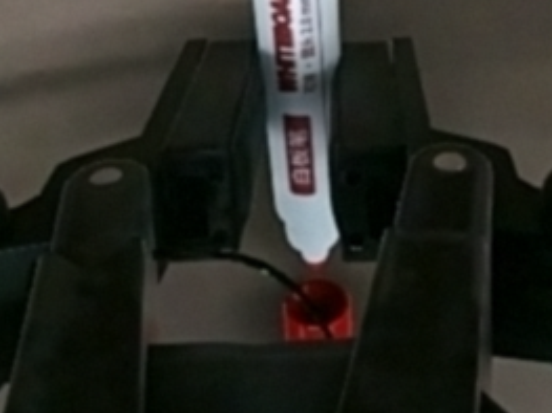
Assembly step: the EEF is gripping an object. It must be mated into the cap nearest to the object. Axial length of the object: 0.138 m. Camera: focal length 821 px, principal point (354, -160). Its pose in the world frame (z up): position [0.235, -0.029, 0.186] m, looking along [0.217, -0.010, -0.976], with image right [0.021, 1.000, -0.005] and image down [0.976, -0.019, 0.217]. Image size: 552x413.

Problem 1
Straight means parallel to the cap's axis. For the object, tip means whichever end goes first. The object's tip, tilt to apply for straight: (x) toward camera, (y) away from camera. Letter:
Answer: x
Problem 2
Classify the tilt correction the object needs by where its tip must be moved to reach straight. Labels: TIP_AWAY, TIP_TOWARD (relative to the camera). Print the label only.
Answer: TIP_TOWARD
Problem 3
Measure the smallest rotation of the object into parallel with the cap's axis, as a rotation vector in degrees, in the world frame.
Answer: [0, -15, 0]
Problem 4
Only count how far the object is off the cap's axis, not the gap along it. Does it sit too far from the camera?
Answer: No.
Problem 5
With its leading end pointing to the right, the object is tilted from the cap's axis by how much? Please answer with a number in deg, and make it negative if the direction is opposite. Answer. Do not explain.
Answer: 2
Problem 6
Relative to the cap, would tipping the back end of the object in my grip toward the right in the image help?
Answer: Yes
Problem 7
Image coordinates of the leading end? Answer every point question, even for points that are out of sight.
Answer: (316, 266)
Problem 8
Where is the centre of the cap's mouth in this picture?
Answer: (317, 302)
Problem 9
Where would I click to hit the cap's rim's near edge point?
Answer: (317, 323)
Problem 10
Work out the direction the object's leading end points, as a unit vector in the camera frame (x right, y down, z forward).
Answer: [0.03, 0.88, 0.47]
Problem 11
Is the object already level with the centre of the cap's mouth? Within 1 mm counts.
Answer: No
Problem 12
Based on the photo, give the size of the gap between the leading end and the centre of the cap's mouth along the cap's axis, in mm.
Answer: 12
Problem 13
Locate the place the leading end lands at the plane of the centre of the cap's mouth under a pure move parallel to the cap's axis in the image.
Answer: (317, 306)
